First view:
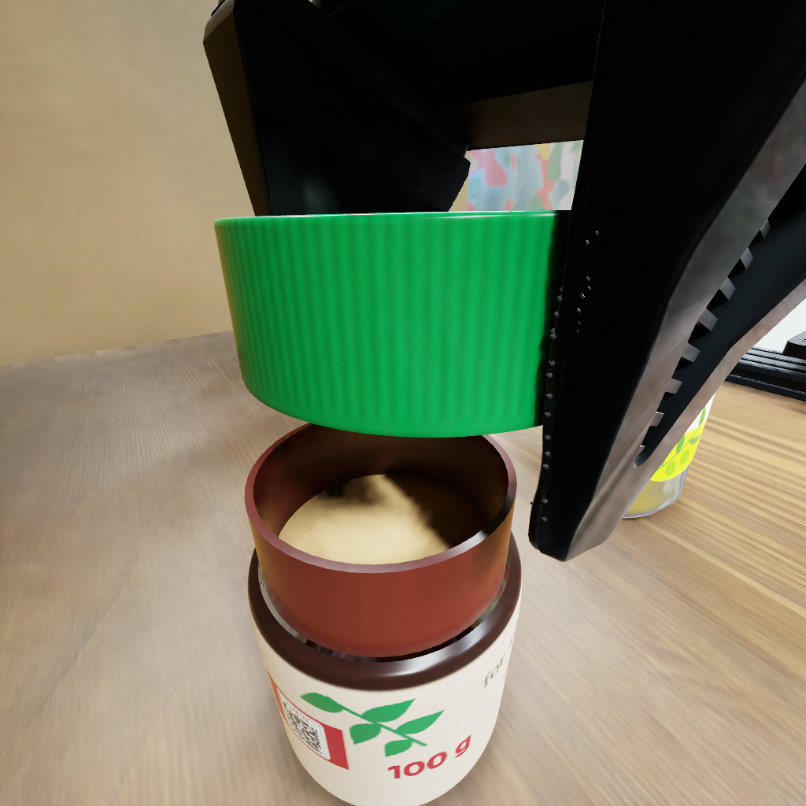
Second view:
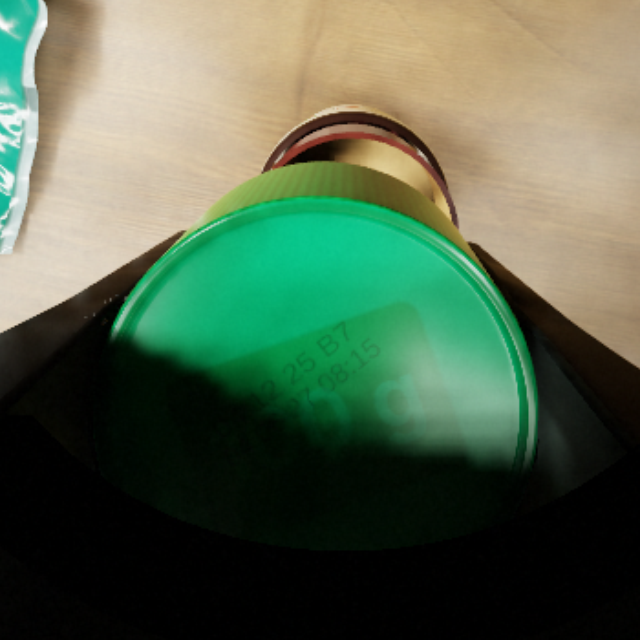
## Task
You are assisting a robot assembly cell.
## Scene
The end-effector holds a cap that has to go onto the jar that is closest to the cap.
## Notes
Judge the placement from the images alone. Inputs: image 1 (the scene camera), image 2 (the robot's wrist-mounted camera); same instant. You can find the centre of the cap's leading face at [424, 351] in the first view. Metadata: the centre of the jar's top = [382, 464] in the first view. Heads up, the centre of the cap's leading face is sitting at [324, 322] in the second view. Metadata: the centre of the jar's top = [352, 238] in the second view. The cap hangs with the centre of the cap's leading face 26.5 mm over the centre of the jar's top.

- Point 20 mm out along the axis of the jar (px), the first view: [378, 383]
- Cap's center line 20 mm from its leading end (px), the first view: [425, 242]
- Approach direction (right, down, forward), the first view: [0.02, 0.90, 0.43]
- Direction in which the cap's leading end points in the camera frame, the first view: [0.02, 0.90, 0.43]
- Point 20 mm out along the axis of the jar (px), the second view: [353, 273]
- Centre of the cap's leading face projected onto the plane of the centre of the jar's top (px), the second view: [330, 264]
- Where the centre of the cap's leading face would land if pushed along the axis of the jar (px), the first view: [423, 462]
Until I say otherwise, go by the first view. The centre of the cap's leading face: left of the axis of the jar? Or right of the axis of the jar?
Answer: Right
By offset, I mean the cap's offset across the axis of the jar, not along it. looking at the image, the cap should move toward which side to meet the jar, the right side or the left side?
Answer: the left side
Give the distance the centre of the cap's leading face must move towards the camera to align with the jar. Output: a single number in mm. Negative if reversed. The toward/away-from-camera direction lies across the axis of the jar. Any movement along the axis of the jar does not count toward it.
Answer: 0
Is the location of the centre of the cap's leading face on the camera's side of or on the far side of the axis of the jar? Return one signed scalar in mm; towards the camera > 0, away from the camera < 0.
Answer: 0
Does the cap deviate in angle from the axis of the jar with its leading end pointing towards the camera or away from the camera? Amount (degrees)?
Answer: Towards, 1 degree
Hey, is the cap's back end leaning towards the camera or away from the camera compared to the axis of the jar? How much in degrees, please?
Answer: Away, 1 degree
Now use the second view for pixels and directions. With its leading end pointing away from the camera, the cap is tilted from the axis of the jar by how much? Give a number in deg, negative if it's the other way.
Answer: 0
